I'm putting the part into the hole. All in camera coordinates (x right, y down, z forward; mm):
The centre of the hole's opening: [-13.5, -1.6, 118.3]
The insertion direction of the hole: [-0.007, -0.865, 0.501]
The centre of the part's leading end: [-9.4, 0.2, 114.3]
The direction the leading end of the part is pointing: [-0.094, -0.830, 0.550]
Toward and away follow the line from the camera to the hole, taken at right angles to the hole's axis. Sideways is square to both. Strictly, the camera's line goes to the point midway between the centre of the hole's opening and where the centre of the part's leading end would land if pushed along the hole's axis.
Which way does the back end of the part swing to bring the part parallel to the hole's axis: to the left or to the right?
Left
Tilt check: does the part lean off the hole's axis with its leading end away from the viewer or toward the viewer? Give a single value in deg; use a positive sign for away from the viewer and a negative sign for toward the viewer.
4.0
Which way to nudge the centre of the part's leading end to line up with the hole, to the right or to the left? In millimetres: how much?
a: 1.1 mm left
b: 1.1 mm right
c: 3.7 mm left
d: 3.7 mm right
c
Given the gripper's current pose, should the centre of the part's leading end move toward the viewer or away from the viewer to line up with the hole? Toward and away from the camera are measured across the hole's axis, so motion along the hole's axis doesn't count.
Away
